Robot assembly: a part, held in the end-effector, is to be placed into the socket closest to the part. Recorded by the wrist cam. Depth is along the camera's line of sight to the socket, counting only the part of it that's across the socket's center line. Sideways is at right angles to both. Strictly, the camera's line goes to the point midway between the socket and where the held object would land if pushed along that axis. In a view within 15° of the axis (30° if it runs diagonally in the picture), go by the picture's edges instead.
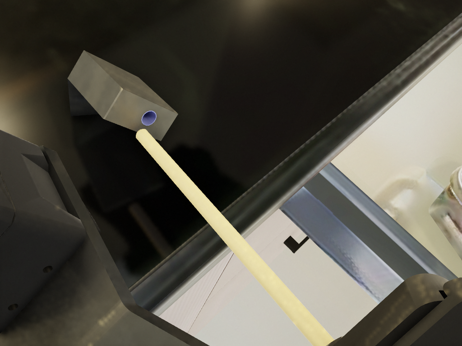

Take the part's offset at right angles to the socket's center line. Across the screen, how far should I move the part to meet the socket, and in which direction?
6.8 mm to the right
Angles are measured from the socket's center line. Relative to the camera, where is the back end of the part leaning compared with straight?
Away from the camera
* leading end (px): (139,132)
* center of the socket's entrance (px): (149,118)
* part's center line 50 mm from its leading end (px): (216,219)
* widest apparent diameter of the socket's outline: 15 px
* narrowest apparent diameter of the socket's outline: 11 px
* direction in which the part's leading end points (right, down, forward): [-0.64, -0.69, 0.34]
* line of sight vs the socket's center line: 41°
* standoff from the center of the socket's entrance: 2.8 mm
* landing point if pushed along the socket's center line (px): (136,129)
